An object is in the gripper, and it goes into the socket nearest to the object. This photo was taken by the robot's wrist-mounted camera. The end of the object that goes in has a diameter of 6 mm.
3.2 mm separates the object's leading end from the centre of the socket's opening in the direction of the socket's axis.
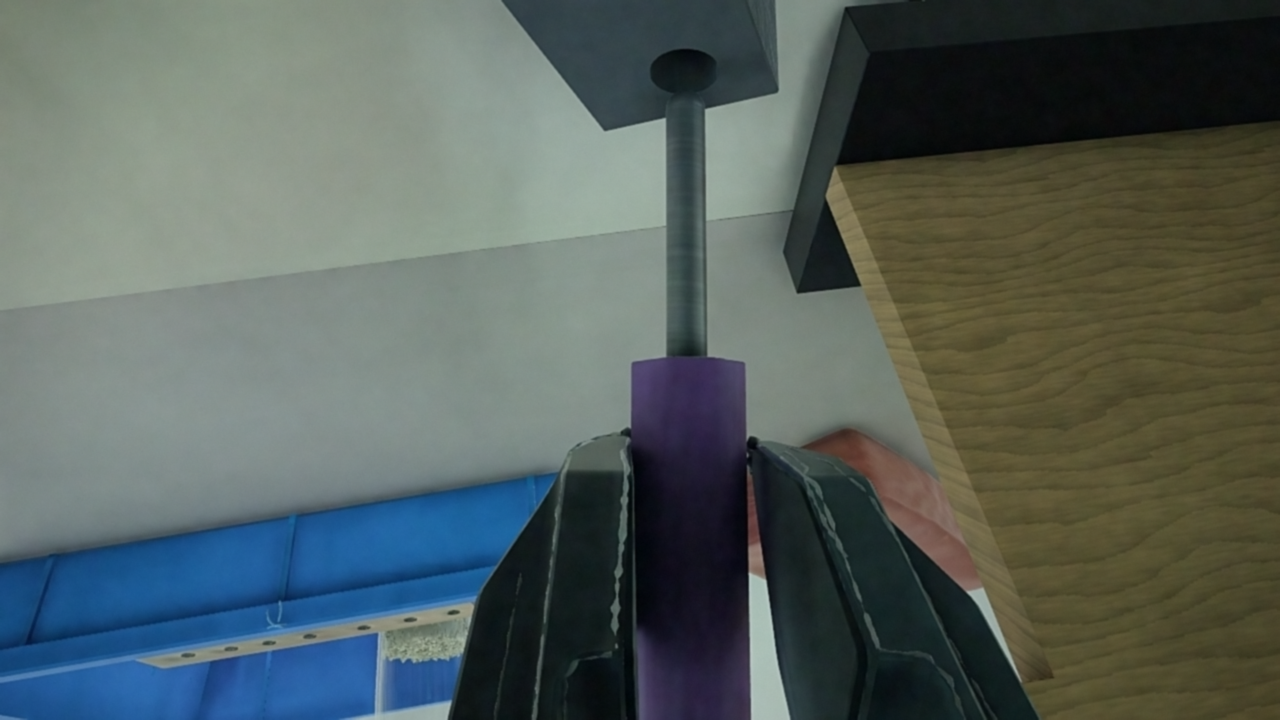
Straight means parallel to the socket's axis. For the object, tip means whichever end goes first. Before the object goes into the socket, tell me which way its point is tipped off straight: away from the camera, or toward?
Toward
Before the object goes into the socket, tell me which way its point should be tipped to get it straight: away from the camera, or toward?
Away
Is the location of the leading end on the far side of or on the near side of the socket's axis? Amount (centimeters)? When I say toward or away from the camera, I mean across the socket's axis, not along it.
far side, 0.04 cm
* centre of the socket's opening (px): x=684, y=72
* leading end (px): x=685, y=91
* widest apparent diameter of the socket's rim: 70 px
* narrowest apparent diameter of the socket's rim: 45 px
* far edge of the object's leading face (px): x=685, y=100
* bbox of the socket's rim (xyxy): [649, 48, 719, 94]
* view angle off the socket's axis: 53.0°
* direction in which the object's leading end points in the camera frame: [0.00, -0.99, 0.14]
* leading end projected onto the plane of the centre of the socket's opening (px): x=685, y=73
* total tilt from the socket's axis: 7.6°
